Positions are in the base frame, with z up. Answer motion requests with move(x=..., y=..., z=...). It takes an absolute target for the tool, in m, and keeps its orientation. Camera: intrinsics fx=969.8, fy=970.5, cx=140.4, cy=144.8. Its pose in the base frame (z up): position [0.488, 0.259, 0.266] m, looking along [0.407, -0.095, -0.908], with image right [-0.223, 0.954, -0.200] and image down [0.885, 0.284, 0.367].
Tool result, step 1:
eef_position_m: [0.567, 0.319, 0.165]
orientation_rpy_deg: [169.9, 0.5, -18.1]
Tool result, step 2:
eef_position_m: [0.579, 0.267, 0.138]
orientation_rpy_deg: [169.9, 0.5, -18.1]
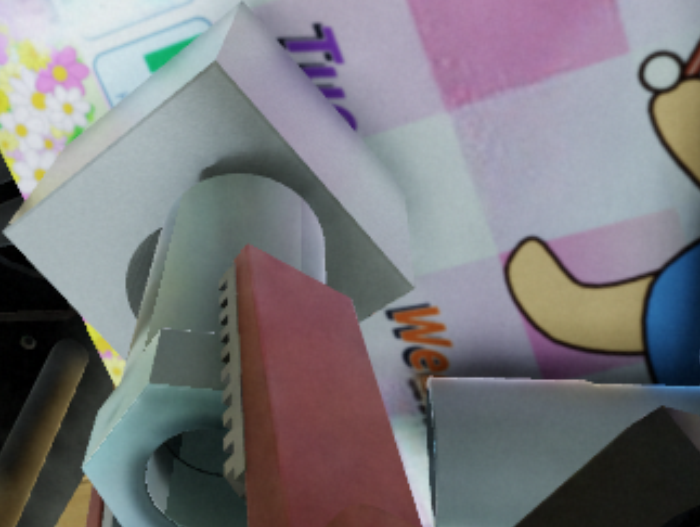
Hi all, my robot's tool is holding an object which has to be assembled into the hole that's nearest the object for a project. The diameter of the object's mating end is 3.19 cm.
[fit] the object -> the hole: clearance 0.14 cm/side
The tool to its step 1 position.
move(x=0.567, y=0.319, z=0.165)
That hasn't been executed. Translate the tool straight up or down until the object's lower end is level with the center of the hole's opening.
move(x=0.579, y=0.267, z=0.127)
